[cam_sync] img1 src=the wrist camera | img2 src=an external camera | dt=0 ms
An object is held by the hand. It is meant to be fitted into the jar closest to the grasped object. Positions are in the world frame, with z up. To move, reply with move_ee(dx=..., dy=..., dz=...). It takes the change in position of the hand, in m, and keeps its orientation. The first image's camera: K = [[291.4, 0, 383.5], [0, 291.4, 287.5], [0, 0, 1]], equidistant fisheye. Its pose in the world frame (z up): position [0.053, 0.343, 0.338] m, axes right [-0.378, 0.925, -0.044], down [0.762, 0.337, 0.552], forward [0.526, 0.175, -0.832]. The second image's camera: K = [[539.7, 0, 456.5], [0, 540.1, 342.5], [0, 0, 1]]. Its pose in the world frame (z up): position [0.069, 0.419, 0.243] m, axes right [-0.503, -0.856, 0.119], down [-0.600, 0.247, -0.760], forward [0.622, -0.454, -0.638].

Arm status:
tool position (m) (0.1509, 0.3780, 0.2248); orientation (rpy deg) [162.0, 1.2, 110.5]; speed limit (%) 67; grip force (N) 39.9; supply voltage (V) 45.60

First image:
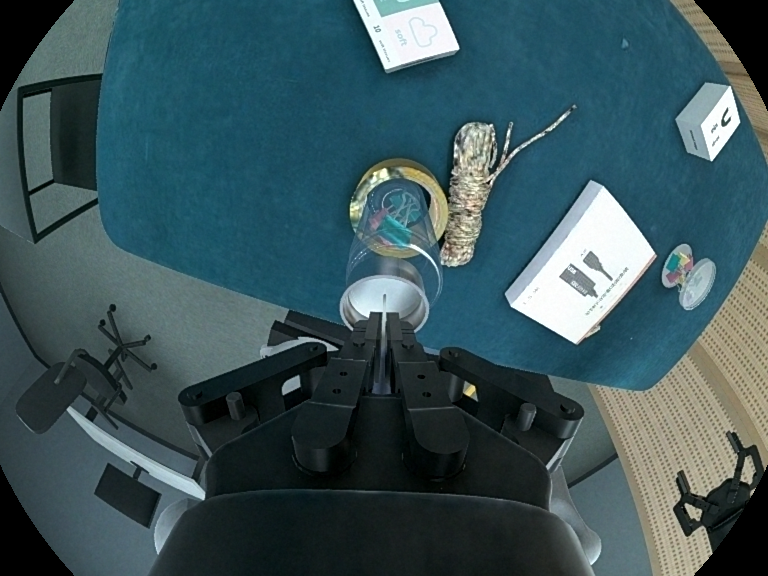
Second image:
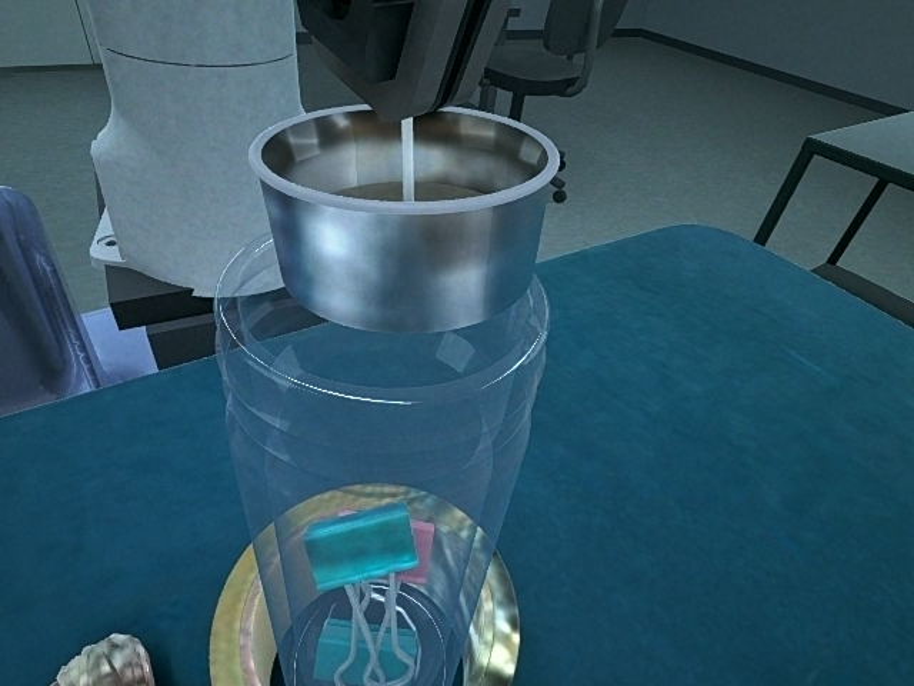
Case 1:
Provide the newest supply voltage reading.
45.60 V

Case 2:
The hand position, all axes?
(0.1509, 0.3780, 0.2248)
